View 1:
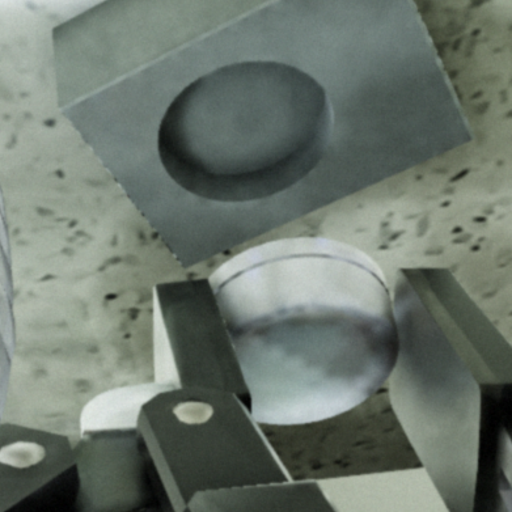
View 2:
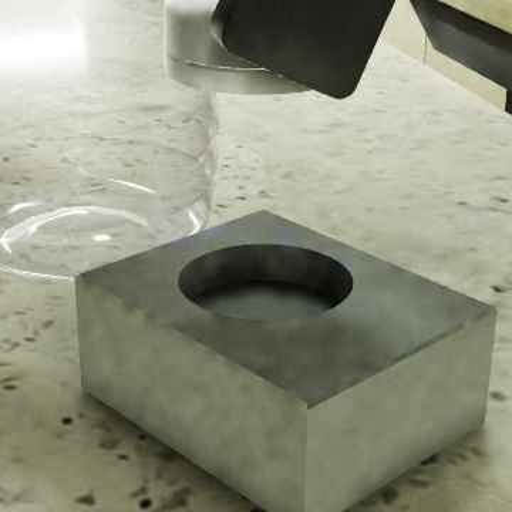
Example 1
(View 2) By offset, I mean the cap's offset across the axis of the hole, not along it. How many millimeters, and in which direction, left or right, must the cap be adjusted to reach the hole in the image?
2 mm, right

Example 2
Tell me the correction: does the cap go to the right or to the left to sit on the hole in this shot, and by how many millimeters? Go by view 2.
To the right, 2 millimeters

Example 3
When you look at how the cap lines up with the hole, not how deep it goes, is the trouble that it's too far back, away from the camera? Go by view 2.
No

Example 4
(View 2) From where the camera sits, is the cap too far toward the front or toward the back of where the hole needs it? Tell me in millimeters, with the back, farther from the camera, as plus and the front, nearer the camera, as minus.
-1 mm

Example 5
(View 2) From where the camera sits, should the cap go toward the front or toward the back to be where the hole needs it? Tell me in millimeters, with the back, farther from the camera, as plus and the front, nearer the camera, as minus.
+1 mm
